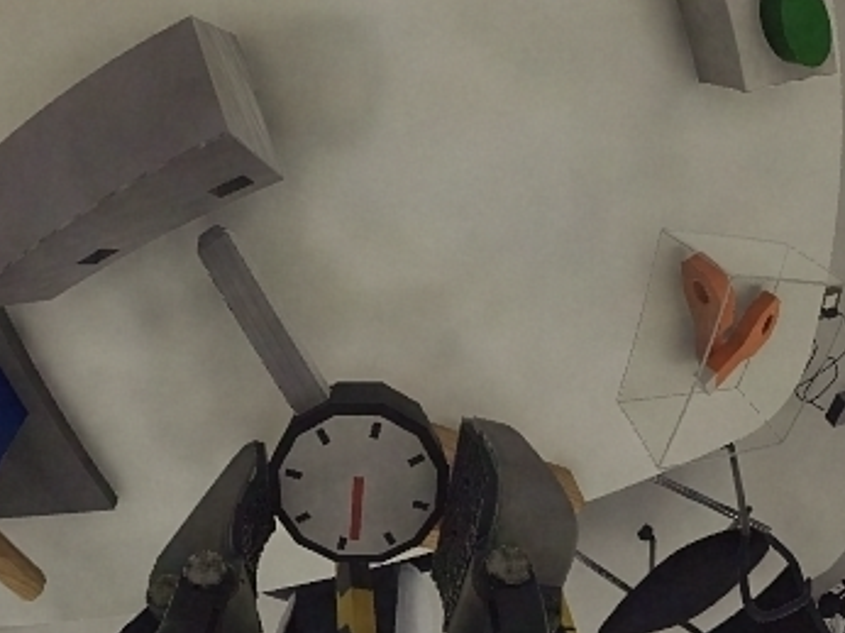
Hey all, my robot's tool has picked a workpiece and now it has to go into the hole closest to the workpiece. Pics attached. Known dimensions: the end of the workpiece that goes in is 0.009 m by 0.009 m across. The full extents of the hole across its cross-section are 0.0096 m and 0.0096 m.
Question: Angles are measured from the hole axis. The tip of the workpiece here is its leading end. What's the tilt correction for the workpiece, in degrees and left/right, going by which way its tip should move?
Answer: 11° right

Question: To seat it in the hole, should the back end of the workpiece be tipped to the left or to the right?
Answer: left

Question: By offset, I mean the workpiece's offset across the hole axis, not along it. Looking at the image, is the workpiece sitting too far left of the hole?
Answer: Yes

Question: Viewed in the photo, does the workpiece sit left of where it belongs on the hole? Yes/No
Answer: Yes

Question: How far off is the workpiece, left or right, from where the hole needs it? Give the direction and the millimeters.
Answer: 8.3 mm left
